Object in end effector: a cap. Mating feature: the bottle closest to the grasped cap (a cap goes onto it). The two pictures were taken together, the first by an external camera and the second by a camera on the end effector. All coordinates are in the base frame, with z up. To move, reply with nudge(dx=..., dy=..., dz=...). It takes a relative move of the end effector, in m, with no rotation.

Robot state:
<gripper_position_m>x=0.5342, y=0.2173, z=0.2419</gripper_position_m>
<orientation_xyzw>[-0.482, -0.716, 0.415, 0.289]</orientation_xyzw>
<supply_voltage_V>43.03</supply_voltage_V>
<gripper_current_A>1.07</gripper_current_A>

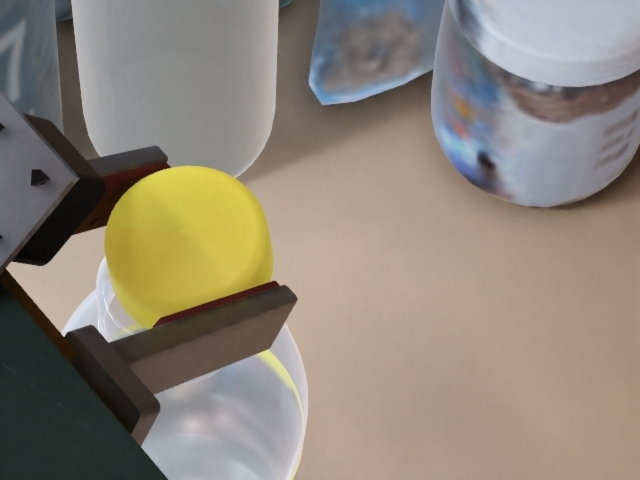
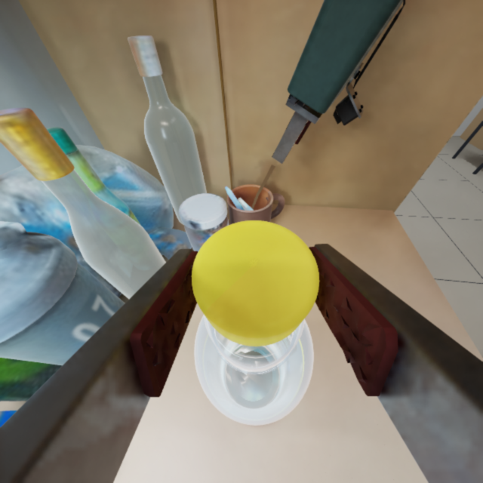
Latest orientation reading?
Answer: [-0.482, -0.716, 0.415, 0.289]
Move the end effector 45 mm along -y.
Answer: nudge(dx=0.0000, dy=-0.0450, dz=0.0000)
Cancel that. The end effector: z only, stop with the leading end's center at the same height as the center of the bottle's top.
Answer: nudge(dx=0.0000, dy=0.0000, dz=-0.0030)
